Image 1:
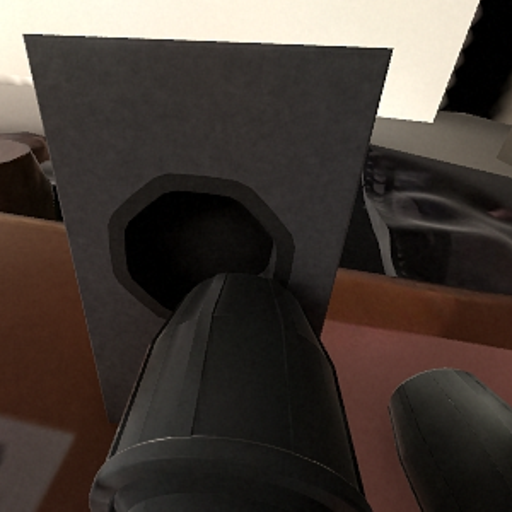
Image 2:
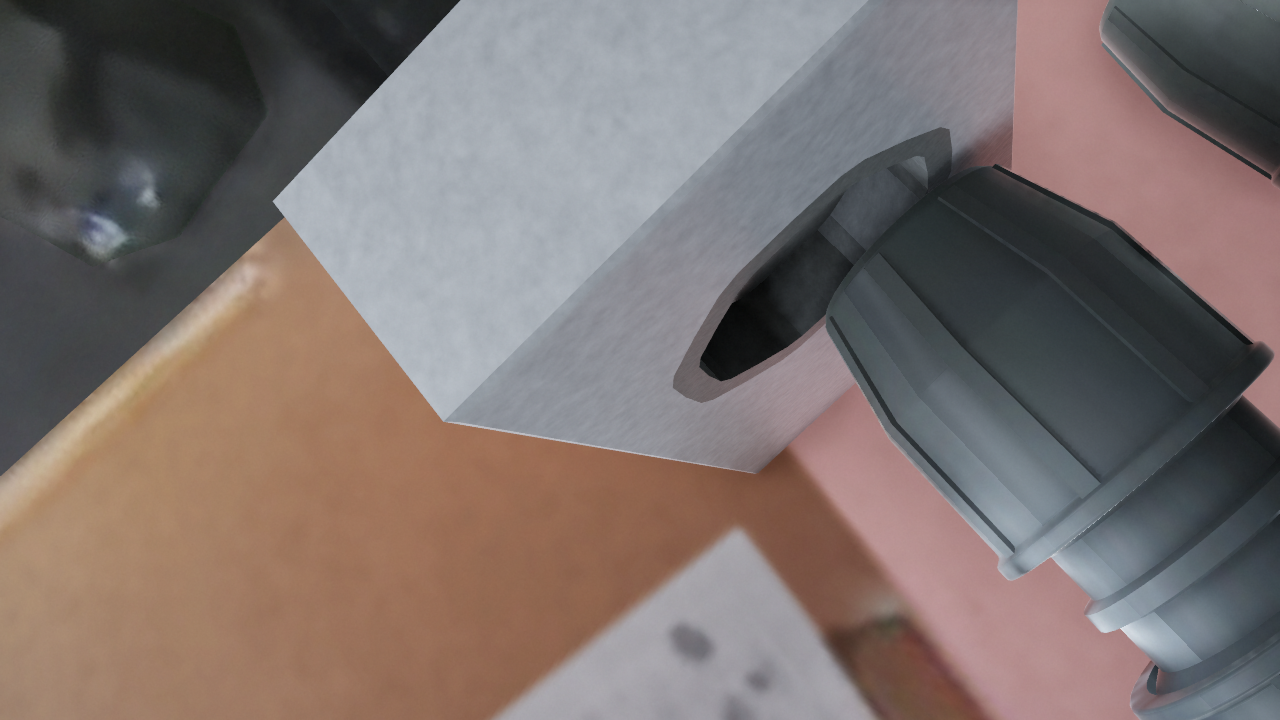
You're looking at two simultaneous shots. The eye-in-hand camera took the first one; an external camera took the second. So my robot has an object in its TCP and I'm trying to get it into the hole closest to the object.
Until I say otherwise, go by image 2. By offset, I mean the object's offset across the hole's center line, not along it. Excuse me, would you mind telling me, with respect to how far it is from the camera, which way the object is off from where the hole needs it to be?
Too far from the camera
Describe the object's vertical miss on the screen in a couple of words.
Too far up
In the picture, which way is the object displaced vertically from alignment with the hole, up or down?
Up
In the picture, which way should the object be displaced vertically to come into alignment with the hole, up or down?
Down
